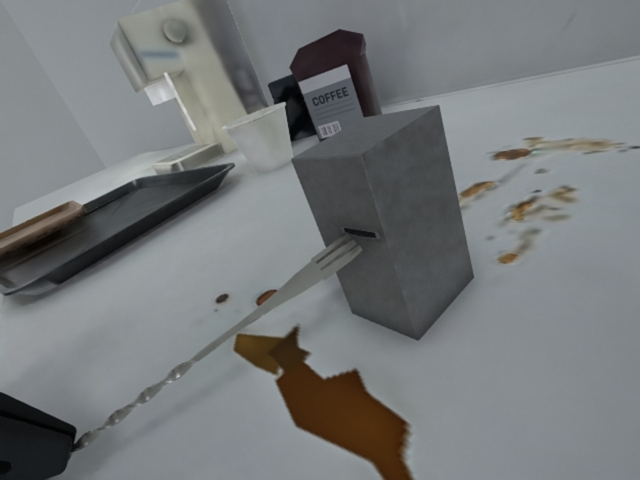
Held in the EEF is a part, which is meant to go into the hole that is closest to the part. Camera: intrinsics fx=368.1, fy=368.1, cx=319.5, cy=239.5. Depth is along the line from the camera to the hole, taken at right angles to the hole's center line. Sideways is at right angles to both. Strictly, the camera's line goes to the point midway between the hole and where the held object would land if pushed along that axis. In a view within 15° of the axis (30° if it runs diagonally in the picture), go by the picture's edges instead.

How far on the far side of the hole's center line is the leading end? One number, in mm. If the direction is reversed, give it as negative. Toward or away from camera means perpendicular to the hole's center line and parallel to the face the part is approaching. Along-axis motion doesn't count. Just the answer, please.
-1.5
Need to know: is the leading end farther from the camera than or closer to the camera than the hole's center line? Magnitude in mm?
Closer, 1.5 mm
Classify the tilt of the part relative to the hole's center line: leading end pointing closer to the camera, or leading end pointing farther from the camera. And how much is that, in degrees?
Closer, 27°
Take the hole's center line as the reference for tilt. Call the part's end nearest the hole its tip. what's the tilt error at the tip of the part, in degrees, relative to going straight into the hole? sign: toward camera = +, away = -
+27°
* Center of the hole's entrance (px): (359, 233)
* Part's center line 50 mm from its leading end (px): (242, 322)
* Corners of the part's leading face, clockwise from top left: (347, 233), (361, 247), (363, 250), (349, 236)
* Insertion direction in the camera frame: [0.70, -0.52, 0.48]
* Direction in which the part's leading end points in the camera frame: [0.81, -0.58, 0.02]
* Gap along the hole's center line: 4.9 mm
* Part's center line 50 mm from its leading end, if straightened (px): (244, 330)
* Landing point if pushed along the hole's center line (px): (363, 234)
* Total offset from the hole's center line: 2.0 mm
